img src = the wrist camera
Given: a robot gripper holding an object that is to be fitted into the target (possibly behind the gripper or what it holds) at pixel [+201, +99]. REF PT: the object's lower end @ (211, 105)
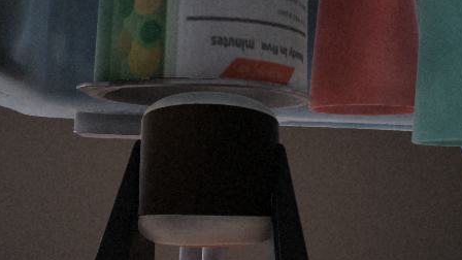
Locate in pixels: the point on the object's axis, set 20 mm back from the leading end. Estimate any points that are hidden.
(209, 187)
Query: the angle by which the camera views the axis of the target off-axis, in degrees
84
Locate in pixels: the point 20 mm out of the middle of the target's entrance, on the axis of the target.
(198, 166)
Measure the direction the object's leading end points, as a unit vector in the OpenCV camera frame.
[0.01, -0.95, 0.30]
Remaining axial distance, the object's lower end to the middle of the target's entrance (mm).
4.7 mm
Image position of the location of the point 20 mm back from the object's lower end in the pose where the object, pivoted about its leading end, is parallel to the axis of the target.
(208, 188)
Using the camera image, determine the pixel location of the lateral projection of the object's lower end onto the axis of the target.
(200, 114)
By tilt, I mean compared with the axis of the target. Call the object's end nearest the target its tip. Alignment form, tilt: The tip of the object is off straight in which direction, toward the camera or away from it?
The tip is off straight by 10° away from the camera.
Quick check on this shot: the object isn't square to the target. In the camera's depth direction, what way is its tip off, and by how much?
Away from the camera, 10°
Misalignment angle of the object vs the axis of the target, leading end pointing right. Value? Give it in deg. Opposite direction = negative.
-1
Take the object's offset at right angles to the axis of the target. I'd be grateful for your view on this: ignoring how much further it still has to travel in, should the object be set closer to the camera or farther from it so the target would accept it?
farther
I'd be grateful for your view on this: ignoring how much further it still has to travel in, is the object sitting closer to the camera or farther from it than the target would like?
closer
